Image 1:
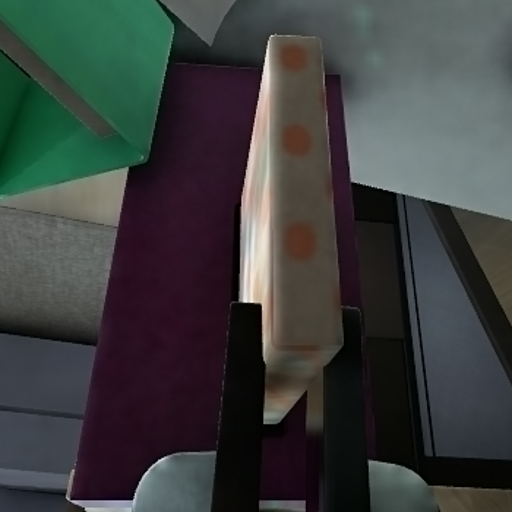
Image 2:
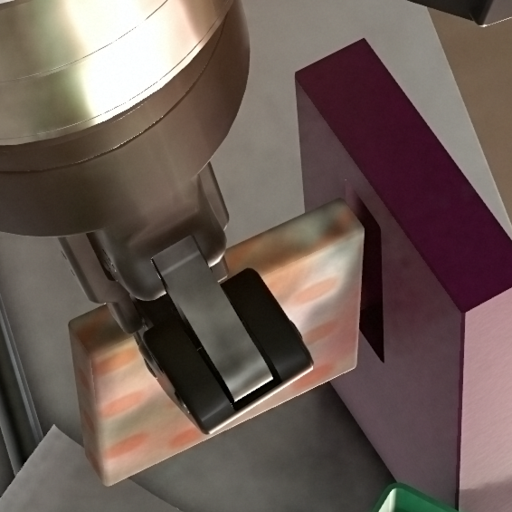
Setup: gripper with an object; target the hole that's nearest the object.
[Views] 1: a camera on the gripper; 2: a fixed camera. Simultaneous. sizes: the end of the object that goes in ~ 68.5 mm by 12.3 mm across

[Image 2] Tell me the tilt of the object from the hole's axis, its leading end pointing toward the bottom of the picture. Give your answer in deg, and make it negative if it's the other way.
1

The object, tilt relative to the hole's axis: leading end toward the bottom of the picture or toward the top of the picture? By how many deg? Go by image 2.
1° down

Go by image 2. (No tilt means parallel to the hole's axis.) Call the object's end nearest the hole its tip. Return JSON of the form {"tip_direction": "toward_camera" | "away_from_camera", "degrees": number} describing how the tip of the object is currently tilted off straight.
{"tip_direction": "away_from_camera", "degrees": 4}

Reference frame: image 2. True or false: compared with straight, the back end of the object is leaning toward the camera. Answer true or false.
true
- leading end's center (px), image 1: (259, 299)
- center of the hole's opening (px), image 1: (258, 305)
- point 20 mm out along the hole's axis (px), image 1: (264, 278)
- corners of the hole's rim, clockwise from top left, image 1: (235, 201), (284, 204), (288, 437), (225, 436)
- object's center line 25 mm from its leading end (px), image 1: (265, 269)
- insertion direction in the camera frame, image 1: [-0.10, 0.58, 0.81]
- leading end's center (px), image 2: (350, 284)
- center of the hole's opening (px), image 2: (365, 275)
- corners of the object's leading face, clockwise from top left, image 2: (341, 193), (367, 228), (358, 368), (335, 334)
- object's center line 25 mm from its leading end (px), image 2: (266, 326)
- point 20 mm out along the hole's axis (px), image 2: (298, 310)
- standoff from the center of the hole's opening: 4.6 mm
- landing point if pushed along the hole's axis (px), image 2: (366, 276)
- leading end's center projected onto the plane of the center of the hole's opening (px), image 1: (257, 305)
